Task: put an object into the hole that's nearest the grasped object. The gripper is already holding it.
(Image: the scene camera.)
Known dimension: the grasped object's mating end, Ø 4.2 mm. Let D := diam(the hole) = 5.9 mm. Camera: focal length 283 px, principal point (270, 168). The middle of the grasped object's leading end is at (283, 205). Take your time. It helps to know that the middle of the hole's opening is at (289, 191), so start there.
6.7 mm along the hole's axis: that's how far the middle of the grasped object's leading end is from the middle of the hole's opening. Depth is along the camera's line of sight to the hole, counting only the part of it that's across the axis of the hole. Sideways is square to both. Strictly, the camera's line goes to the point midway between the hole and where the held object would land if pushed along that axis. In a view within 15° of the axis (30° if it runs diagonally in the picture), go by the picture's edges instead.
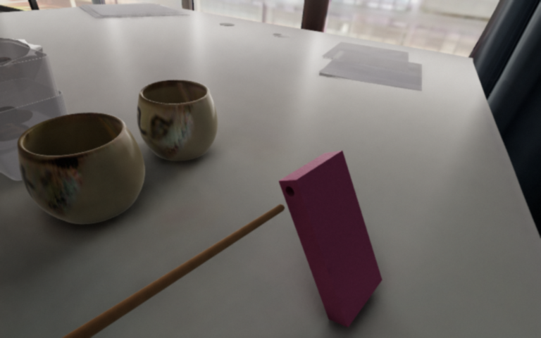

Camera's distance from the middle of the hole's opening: 14.7 cm
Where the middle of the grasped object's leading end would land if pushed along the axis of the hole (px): (292, 200)
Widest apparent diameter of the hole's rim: 12 px
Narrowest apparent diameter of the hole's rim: 7 px
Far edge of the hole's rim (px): (286, 193)

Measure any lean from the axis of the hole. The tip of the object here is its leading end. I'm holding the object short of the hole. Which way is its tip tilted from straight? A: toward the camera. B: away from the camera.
A
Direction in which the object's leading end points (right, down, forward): [0.80, -0.44, 0.41]

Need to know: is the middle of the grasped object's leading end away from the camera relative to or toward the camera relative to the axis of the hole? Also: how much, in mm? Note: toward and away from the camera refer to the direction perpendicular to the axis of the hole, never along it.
Away, 2.5 mm
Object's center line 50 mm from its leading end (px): (194, 262)
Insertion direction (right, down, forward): [0.69, -0.38, 0.61]
